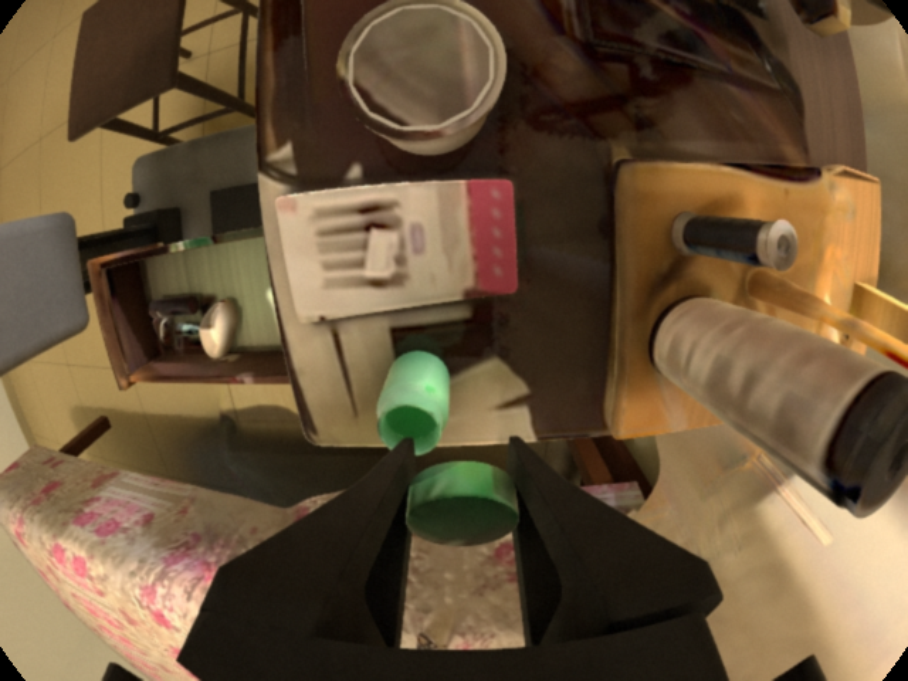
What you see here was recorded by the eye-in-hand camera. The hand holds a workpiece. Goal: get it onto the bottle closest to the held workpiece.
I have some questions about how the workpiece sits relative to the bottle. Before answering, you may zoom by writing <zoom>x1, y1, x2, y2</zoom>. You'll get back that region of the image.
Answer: <zoom>320, 310, 570, 560</zoom>
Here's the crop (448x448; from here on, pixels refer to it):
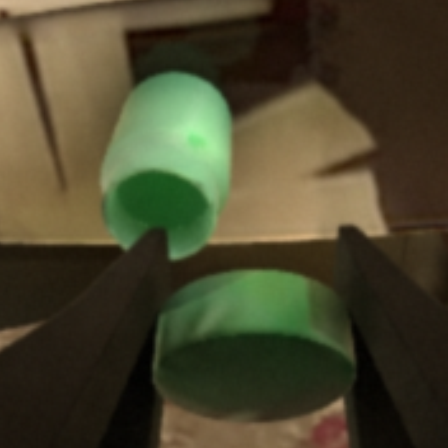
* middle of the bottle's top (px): [158, 216]
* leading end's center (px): [253, 323]
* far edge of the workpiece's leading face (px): [243, 368]
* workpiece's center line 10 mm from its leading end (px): [254, 379]
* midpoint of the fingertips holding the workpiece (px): [252, 254]
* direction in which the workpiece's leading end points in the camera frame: [0.00, -0.57, 0.82]
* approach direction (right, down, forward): [0.00, -0.35, 0.94]
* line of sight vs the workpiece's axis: 58°
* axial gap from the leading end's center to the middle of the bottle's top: 41.2 mm
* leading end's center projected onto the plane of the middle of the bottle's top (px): [250, 187]
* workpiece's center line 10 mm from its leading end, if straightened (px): [254, 369]
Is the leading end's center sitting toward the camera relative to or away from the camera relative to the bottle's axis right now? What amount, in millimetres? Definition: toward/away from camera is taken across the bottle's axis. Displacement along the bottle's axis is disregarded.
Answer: toward, 9.4 mm
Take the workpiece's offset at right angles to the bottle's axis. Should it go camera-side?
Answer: No.
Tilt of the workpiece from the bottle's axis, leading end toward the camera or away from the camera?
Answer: toward
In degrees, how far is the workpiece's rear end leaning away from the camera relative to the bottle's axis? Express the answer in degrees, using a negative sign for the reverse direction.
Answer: 14
